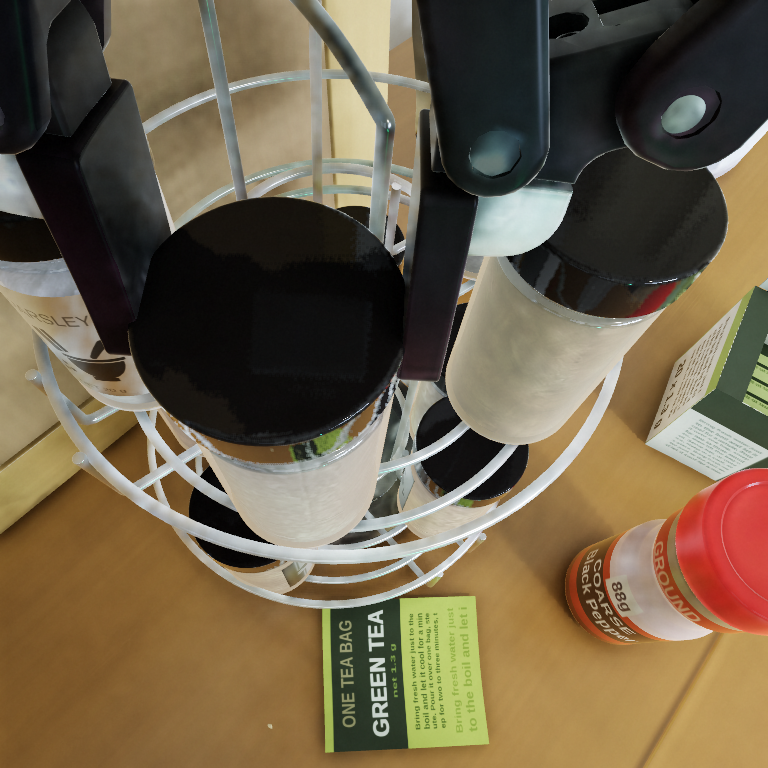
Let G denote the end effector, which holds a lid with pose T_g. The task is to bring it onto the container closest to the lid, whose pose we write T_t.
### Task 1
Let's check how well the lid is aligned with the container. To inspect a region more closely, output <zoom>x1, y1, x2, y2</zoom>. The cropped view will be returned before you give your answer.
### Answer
<zoom>90, 160, 460, 530</zoom>
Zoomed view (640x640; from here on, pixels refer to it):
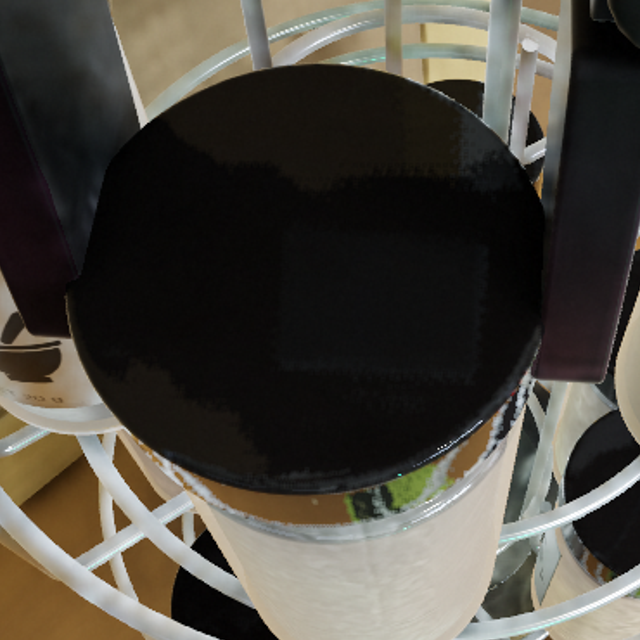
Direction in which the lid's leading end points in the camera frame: [-0.05, 0.37, 0.93]
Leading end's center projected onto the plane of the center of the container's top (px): (335, 360)
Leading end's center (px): (327, 315)
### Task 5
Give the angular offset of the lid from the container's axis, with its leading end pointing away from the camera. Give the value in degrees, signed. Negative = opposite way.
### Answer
4
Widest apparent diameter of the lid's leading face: 441 px
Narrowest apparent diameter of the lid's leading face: 394 px
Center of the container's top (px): (338, 354)
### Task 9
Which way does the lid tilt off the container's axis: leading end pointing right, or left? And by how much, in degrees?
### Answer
2° right
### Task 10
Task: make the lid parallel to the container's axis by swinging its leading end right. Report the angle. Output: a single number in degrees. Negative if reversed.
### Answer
-2
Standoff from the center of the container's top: 10.1 mm
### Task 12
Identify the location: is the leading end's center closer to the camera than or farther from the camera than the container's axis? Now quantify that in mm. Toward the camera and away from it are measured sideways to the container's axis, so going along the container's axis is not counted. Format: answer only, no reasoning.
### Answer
0.8 mm closer
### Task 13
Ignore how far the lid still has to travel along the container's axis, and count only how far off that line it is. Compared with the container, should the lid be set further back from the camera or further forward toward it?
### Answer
Further back
